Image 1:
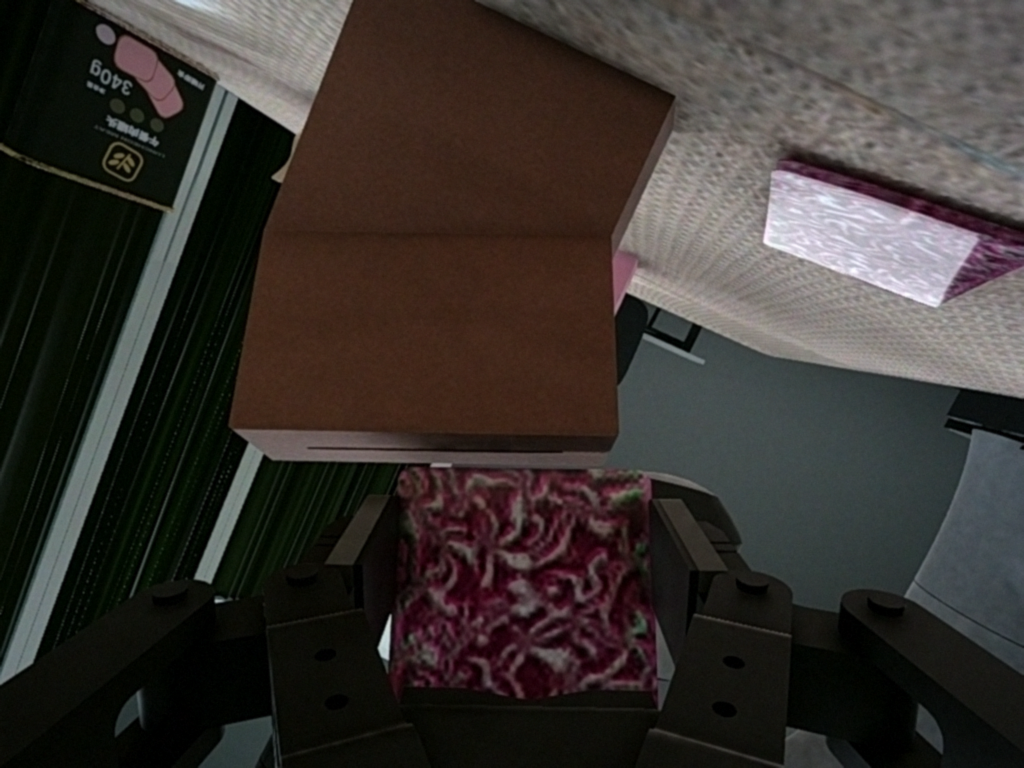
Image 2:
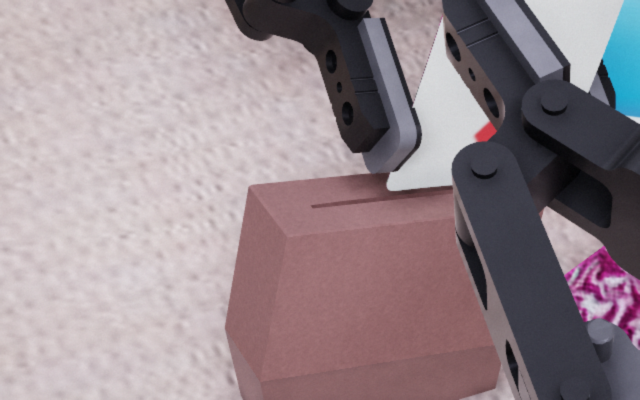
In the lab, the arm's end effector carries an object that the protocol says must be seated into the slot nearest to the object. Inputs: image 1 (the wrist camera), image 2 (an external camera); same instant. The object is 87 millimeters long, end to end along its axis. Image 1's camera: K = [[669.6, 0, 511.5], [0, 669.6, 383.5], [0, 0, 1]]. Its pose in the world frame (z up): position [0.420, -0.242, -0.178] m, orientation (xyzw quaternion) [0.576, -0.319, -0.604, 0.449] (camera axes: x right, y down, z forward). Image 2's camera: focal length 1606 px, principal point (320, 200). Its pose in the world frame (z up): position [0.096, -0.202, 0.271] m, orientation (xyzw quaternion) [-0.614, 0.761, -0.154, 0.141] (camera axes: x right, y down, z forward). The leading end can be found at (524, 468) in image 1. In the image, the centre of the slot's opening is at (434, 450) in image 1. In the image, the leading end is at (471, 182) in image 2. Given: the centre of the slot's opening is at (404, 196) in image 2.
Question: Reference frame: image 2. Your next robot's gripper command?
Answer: Swing the object's rear end 5° left and 6° away from the camera, pivoting on its leading end. Shift the object 17.5 mm left and 10.7 mm towards the camera. Then slide it straight in.
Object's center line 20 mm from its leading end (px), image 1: (523, 559)
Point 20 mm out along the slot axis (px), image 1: (428, 540)
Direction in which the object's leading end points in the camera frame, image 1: [0.02, -0.97, 0.24]
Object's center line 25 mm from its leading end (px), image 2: (497, 111)
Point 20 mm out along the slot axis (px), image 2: (418, 134)
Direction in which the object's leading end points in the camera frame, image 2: [-0.22, 0.77, 0.59]
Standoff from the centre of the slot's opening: 3.4 mm
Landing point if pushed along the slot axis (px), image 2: (469, 193)
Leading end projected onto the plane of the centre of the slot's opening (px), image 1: (524, 453)
